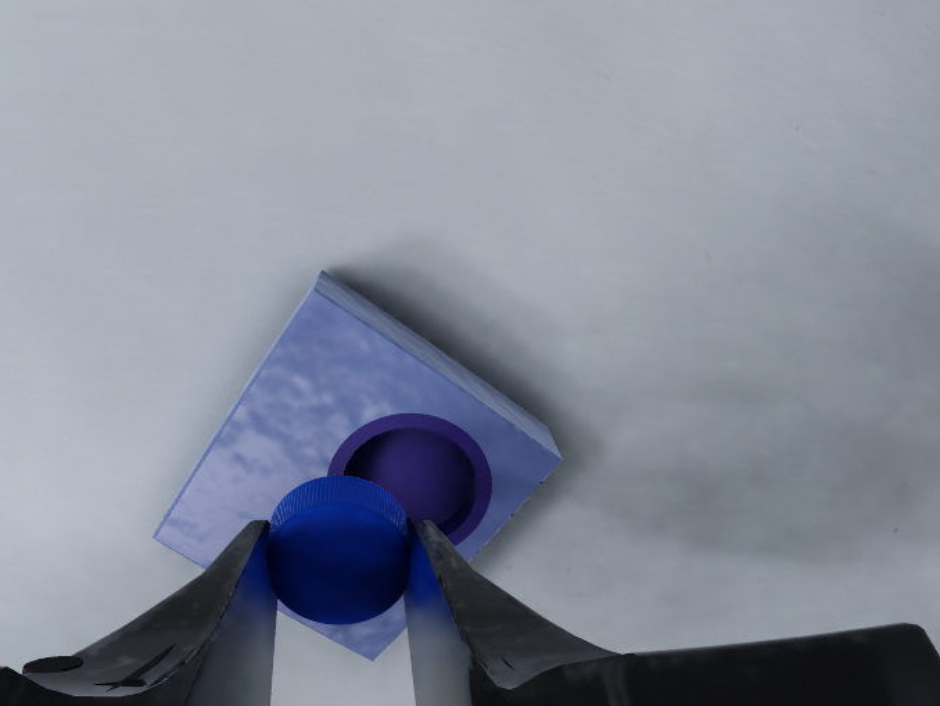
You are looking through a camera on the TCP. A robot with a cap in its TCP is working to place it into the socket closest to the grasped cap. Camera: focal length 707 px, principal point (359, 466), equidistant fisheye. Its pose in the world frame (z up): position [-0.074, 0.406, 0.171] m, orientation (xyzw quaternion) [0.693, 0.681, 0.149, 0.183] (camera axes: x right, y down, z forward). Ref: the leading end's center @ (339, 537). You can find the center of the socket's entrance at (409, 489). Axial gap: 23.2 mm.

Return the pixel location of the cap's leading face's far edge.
(338, 594)
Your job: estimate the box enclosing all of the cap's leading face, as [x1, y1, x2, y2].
[268, 474, 410, 594]
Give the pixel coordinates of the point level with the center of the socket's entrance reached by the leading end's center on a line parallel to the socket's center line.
(345, 486)
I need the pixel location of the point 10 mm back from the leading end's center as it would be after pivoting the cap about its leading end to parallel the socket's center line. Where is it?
(335, 564)
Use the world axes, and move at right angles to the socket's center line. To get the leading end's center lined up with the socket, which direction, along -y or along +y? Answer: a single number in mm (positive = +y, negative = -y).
16
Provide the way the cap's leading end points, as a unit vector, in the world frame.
[0.01, -0.06, -1.00]
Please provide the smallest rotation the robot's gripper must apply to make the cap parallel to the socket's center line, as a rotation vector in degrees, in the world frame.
[3, 0, 0]
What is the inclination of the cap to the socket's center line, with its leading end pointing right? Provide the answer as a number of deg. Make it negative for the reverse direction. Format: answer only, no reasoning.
-3
